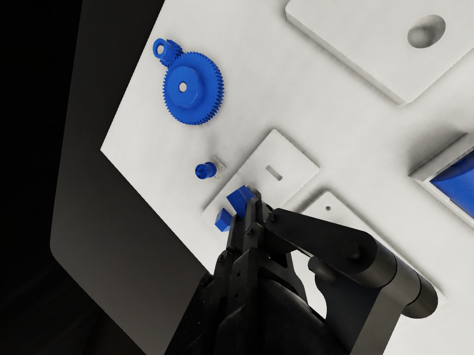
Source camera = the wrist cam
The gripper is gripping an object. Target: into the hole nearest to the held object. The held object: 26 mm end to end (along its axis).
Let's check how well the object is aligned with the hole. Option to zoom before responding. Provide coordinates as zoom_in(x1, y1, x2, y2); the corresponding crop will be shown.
zoom_in(180, 150, 280, 250)
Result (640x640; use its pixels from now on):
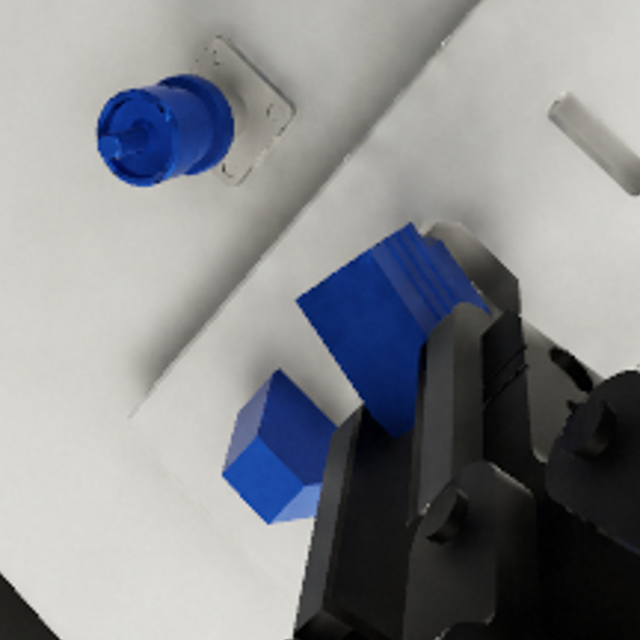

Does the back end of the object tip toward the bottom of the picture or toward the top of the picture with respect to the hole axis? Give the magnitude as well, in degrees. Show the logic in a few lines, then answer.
Leading end at (444, 291)
20 mm back along its center line: (395, 332)
If it were straight, that would be at (394, 333)
The difference has a component of 1.3 px toward the top of the picture
At about 7.59 px/mm, that's 1.3 / 7.59 = 0.2 mm
Its back end leans asin(0.2 / 20) = 1° that way, so its leading end points toward the bottom of the picture
So: Up, 1 degree

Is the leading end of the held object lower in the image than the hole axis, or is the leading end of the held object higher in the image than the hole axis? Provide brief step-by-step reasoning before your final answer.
Leading end at (444, 291), hole at (466, 275)
Gap along the axis ≈ 2.9 mm
Pushed straight in, it lands at (450, 285)
Its miss has a component of 12.2 px toward the bottom of the picture
Scale that way ≈ 6.77 px/mm
Offset = 12.2 / 6.77 = 1.8 mm
So: Lower

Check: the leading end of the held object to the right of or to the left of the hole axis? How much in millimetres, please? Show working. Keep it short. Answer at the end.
Leading end at (444, 291), hole at (466, 275)
Gap along the axis ≈ 2.9 mm
Pushed straight in, it lands at (450, 285)
Its miss has a component of 15.9 px to the left
Scale that way ≈ 6.76 px/mm
Offset = 15.9 / 6.76 = 2.4 mm
So: Left, 2.4 mm

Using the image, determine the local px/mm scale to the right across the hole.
6.8
